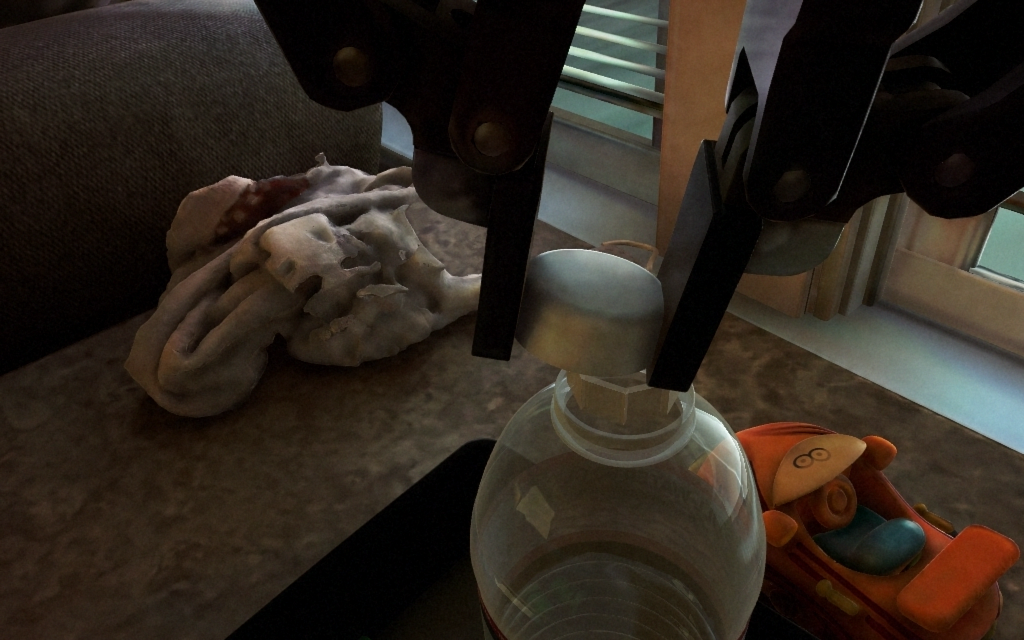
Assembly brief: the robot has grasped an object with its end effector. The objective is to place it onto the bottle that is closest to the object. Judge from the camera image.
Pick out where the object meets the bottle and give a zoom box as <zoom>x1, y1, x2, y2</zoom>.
<zoom>460, 210, 760, 510</zoom>
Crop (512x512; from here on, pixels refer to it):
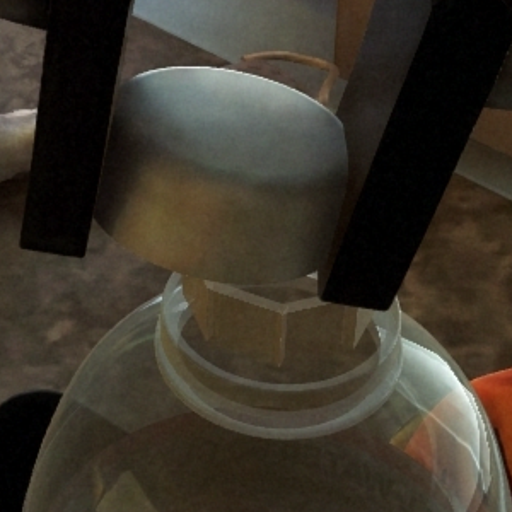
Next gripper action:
Tilt the object's upper end 10° left and 9° closer to the camera, pivoting on its bottom. Move the object 7.7 mm right and 2.1 mm farther from the camera. Then guide it straight on.
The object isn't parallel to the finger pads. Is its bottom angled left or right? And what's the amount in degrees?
0°
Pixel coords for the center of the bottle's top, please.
(283, 244)
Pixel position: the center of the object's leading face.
(211, 211)
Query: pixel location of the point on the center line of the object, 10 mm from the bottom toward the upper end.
(231, 126)
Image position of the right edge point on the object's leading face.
(339, 236)
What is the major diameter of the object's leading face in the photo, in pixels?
260 px
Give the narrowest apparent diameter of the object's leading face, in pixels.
129 px
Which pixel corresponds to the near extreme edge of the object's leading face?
(209, 282)
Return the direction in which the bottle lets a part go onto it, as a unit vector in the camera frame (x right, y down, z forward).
[0.04, 0.79, 0.61]
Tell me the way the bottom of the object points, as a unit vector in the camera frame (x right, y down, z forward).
[-0.15, 0.85, 0.50]
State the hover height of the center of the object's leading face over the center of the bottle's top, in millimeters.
5.9 mm
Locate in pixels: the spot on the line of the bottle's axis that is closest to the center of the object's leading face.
(286, 201)
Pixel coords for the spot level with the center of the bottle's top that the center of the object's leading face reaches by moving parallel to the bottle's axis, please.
(210, 254)
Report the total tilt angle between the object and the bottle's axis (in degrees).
13°
